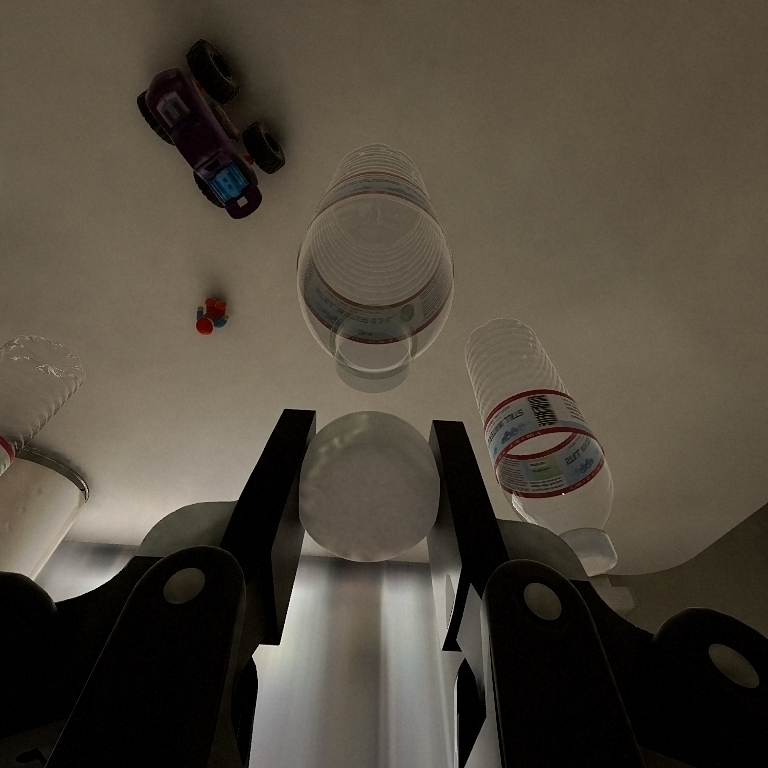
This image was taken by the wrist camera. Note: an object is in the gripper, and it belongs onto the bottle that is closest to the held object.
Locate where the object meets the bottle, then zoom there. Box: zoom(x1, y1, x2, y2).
zoom(270, 210, 560, 500)
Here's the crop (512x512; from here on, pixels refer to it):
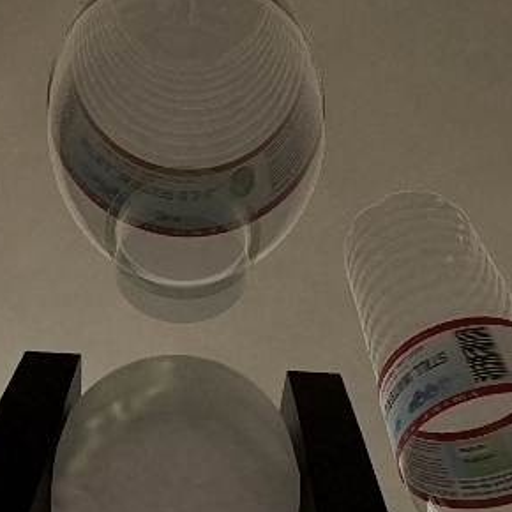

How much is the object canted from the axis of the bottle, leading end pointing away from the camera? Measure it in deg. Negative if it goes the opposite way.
+26
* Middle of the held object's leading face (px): (175, 465)
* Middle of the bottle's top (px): (181, 272)
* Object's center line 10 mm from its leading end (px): (173, 508)
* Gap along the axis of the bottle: 0.0385 m
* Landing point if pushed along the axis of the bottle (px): (183, 275)
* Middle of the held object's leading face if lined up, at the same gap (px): (172, 462)
